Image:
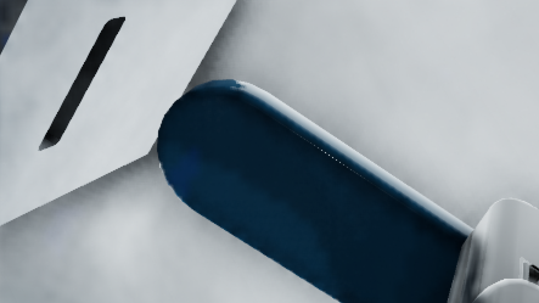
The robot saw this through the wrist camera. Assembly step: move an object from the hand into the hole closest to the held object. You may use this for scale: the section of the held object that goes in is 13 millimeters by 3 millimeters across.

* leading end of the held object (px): (167, 112)
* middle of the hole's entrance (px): (81, 84)
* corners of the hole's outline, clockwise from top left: (107, 19), (127, 15), (57, 144), (35, 152)
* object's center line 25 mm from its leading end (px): (402, 264)
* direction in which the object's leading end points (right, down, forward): [-0.83, -0.54, -0.13]
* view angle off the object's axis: 81 deg
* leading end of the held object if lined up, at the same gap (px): (147, 130)
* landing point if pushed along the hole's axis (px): (103, 67)

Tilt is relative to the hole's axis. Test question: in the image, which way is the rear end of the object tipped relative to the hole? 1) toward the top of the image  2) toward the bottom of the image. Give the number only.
1

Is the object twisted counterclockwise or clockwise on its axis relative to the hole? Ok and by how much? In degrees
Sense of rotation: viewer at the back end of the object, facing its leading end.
counterclockwise, 5 deg

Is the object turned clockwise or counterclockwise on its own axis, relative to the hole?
counterclockwise

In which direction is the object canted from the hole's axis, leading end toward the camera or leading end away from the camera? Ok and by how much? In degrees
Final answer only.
toward, 5 deg

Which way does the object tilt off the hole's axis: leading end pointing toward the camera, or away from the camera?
toward

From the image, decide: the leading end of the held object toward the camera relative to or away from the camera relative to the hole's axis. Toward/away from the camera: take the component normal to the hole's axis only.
away

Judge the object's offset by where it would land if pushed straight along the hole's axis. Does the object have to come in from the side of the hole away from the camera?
Yes
